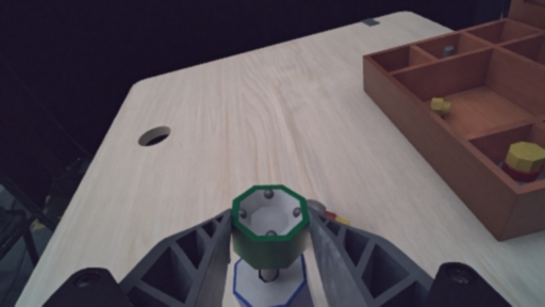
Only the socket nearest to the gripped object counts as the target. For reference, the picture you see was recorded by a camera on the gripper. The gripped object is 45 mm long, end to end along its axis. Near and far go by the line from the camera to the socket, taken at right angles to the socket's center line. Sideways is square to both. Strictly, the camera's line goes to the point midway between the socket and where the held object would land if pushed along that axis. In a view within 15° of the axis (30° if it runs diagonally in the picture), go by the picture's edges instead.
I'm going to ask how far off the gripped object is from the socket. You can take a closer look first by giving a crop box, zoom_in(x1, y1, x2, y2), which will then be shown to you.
zoom_in(210, 197, 320, 307)
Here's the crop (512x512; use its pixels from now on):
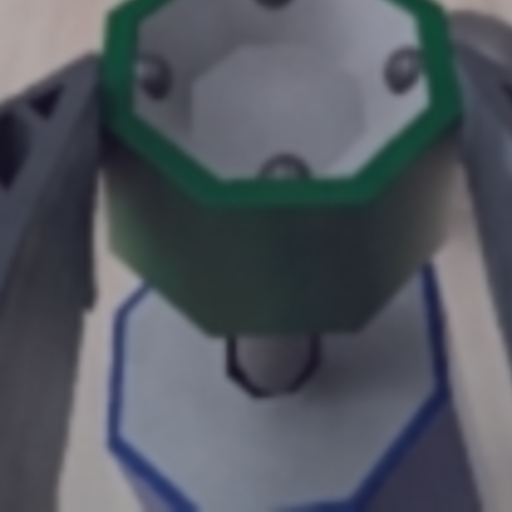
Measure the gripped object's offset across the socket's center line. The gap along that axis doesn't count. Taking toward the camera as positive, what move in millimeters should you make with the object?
-3 mm
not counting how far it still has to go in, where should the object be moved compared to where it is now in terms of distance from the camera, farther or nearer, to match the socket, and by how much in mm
farther, 3 mm
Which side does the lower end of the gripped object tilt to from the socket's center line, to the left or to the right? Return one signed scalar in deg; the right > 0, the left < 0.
-13
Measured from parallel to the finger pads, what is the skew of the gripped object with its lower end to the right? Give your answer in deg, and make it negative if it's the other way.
0
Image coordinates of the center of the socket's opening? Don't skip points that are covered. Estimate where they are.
(274, 349)
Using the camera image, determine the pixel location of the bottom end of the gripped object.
(272, 368)
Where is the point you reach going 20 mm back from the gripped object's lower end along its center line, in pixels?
(275, 246)
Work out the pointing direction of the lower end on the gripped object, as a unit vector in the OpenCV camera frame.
[-0.02, 0.81, 0.58]
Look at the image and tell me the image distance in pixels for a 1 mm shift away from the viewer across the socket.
8.5
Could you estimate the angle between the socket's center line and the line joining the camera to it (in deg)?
32 deg
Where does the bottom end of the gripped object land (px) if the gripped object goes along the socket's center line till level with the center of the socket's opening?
(275, 375)
